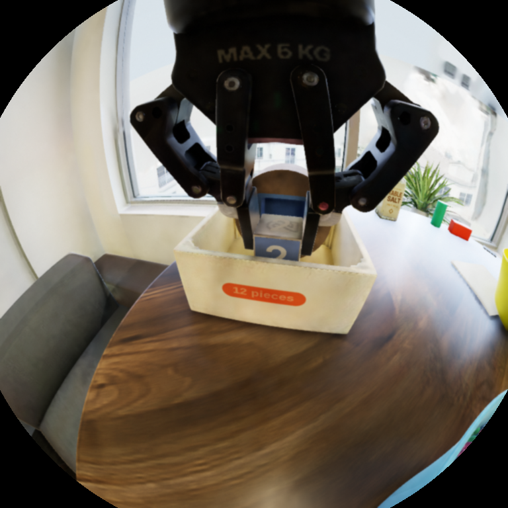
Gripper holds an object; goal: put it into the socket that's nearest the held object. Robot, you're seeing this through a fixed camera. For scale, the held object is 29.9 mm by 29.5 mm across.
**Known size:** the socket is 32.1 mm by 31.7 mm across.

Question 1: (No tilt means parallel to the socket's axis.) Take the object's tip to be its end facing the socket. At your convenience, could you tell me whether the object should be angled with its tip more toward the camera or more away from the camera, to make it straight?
Away
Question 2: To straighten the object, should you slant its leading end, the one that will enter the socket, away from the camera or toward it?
away
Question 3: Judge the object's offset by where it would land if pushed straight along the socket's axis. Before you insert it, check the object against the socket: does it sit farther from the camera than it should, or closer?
Farther
